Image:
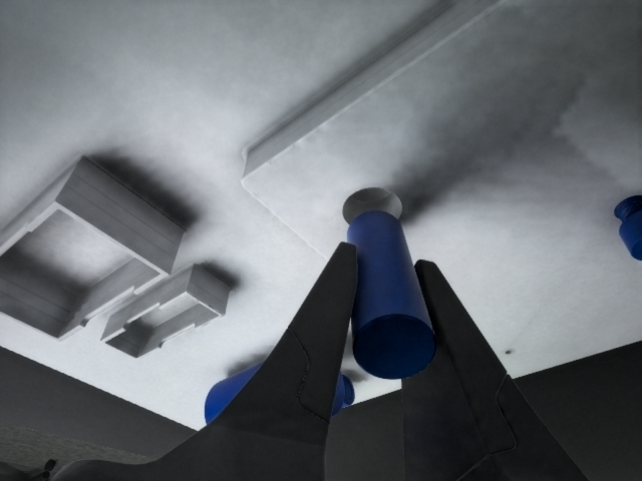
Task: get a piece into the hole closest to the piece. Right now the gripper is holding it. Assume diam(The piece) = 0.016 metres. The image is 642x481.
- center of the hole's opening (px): (372, 210)
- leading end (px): (374, 235)
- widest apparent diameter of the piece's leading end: 57 px
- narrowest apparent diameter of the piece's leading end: 50 px
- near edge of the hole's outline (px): (370, 188)
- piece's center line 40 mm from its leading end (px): (389, 321)
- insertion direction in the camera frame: [0.02, -0.71, 0.70]
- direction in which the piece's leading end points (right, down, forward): [0.03, -0.45, 0.89]
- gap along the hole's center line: 6.1 mm
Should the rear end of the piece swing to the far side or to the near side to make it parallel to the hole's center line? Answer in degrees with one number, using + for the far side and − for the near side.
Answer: 18
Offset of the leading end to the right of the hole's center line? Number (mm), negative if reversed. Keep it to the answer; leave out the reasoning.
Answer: 0.1
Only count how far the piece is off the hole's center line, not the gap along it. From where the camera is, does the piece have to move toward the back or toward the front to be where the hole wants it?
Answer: front
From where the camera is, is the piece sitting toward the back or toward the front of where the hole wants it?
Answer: back
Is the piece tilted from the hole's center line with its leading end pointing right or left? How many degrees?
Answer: left, 2 deg
